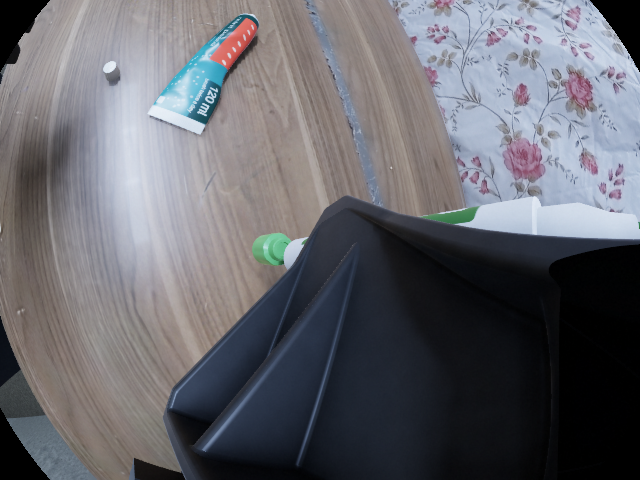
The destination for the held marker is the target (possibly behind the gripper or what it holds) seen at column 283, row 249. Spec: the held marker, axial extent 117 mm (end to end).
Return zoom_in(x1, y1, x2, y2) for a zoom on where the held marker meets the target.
zoom_in(230, 230, 330, 330)
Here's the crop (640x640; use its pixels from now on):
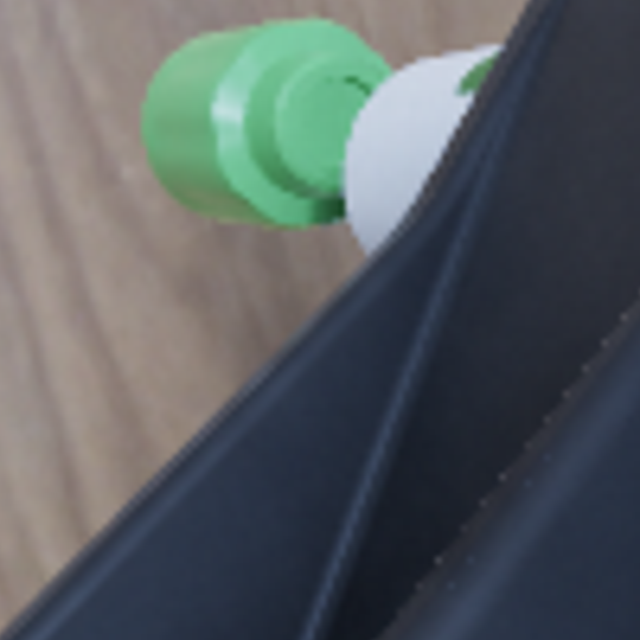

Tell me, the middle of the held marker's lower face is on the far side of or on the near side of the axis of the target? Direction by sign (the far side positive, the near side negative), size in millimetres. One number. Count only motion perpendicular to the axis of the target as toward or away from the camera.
+3.9

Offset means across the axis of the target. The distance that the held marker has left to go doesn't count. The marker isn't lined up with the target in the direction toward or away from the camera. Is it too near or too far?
Too far

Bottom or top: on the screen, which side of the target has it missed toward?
bottom
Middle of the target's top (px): x=342, y=122
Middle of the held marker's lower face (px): x=453, y=179
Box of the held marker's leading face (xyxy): [339, 56, 559, 301]
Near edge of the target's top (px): x=275, y=122
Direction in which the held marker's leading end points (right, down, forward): [-0.51, 0.07, 0.85]
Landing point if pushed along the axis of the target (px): x=389, y=176
